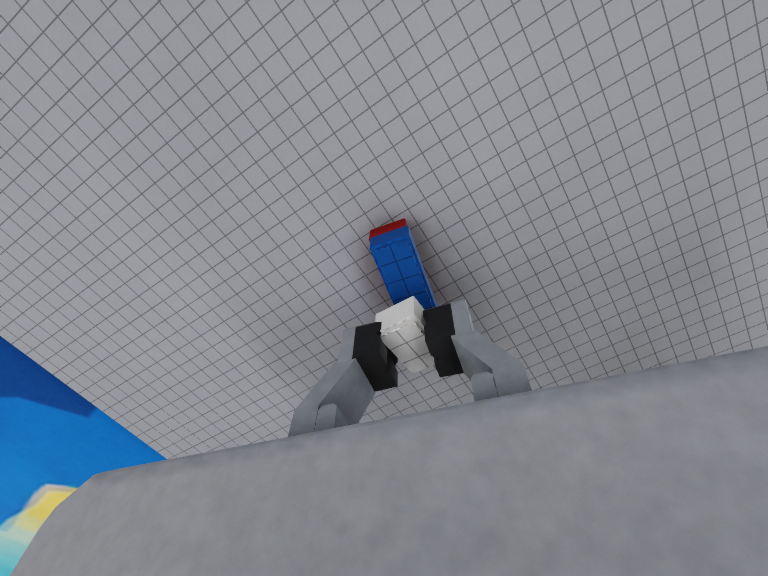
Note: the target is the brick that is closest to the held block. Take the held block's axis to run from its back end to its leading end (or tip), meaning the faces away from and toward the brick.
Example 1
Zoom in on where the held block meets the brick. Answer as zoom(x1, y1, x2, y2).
zoom(300, 220, 490, 410)
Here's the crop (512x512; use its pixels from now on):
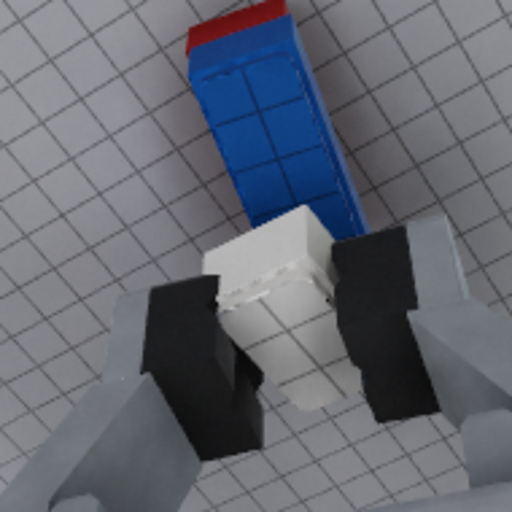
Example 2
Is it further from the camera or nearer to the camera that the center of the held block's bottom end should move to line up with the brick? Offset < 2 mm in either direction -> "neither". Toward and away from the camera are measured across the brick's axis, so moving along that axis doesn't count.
Nearer
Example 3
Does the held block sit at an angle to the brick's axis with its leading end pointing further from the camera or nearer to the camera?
Nearer
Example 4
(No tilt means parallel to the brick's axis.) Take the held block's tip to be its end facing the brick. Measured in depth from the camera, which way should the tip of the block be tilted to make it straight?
Away from the camera
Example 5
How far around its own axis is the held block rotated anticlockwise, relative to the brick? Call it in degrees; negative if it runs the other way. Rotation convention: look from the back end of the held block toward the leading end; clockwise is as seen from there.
13
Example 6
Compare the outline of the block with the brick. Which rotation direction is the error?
Counterclockwise
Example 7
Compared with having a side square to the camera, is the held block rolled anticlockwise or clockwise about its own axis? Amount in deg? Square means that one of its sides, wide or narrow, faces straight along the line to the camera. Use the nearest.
30° anticlockwise
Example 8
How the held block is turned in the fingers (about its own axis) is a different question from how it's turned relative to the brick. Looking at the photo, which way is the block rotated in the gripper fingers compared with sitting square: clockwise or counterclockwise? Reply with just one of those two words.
counterclockwise
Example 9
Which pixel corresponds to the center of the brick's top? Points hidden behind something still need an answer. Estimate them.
[296, 204]
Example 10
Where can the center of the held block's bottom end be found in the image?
[301, 286]
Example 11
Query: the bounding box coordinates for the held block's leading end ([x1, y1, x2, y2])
[202, 203, 396, 359]
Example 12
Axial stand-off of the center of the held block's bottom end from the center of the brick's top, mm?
16.0 mm
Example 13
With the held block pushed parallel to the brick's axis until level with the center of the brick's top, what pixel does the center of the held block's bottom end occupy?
[297, 223]
